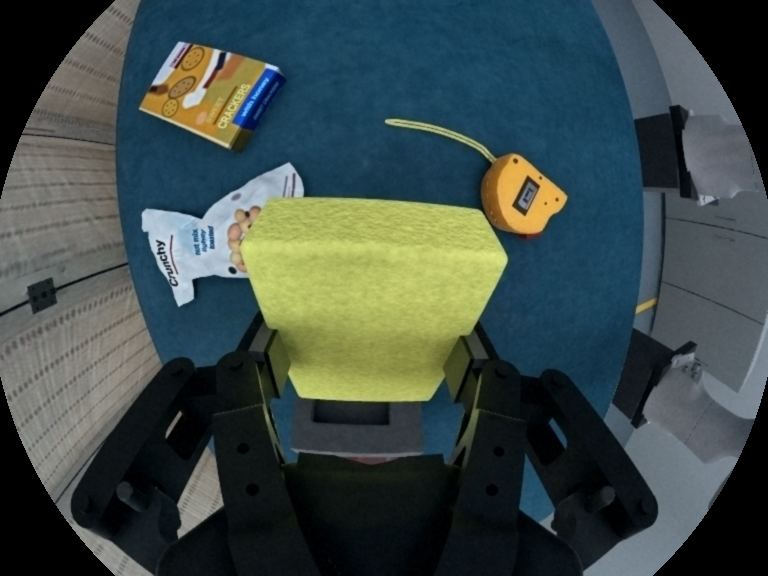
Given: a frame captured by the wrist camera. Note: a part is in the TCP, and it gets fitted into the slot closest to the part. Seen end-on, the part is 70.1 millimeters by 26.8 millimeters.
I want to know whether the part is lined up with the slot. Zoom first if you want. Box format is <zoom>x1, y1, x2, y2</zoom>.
<zoom>140, 176, 540, 576</zoom>
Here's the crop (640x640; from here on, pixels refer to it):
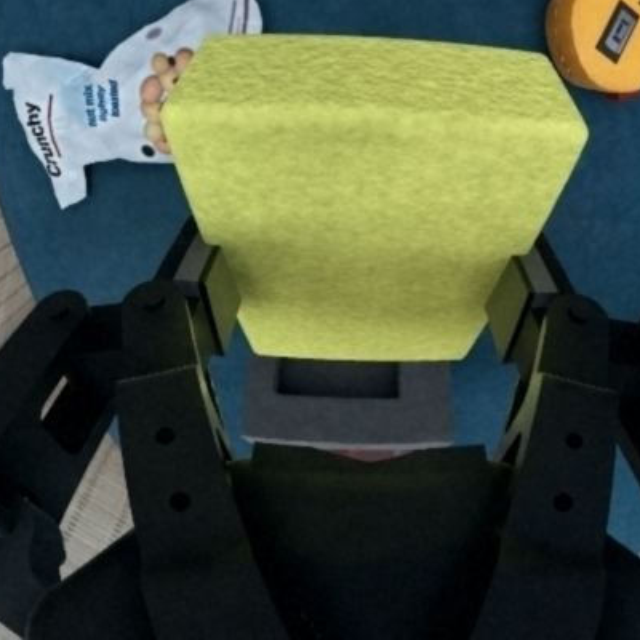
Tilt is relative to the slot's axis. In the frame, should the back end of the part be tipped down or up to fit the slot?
down
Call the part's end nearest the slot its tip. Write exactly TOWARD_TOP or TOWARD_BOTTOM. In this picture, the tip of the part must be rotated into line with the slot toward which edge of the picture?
TOWARD_TOP
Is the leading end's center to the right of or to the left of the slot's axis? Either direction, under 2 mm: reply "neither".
Right
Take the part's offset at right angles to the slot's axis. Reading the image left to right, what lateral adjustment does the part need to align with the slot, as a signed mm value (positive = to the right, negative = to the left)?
-11 mm
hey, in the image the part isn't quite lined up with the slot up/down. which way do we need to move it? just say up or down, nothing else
up
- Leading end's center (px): (360, 326)
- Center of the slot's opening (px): (337, 372)
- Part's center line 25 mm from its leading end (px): (362, 290)
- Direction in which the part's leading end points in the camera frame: [-0.09, 0.69, 0.71]
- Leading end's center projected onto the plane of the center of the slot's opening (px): (354, 398)
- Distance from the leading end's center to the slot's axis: 19 mm
